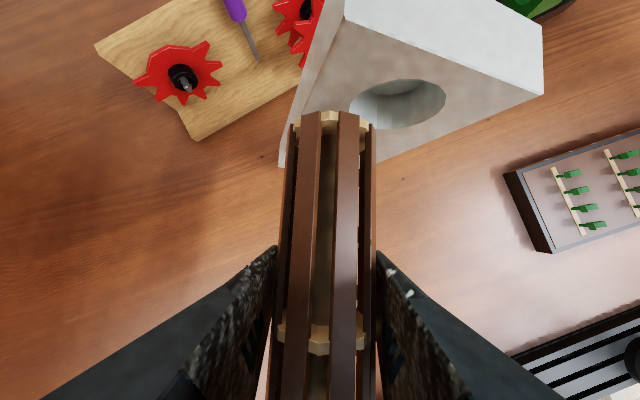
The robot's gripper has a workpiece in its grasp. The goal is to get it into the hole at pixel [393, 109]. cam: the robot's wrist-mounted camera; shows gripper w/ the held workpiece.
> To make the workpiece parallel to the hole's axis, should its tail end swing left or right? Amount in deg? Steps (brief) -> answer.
Leading end at (331, 136)
50 mm back along its center line: (326, 236)
If it were straight, that would be at (324, 236)
The difference has a component of 3.6 px right
At about 2.09 px/mm, that's 3.6 / 2.09 = 1.7 mm
Its tail end leans asin(1.7 / 50) = 2° that way, so its leading end points left
So: 2° left
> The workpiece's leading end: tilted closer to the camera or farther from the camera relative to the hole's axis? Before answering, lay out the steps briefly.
If it were straight, the workpiece would be seen about 67° from end-on
It's seen about 62° from end-on
Its tail end leans 67 - 62 = 5° closer to the camera, so its leading end points farther from the camera
So: Farther
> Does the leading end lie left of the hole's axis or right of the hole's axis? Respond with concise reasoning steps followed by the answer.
Leading end at (331, 136), hole at (393, 109)
Gap along the axis ≈ 15.3 mm
Pushed straight in, it lands at (333, 107)
Its miss has a component of 60.9 px left
Scale that way ≈ 2.01 px/mm
Offset = 60.9 / 2.01 = 30.3 mm
So: Left
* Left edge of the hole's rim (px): (348, 111)
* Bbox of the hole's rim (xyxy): [349, 79, 446, 129]
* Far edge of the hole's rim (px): (387, 129)
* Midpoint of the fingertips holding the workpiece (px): (325, 256)
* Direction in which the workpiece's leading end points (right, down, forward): [0.05, -0.98, 0.17]
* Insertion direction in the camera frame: [0.07, -0.99, 0.09]
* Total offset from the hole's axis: 30.5 mm
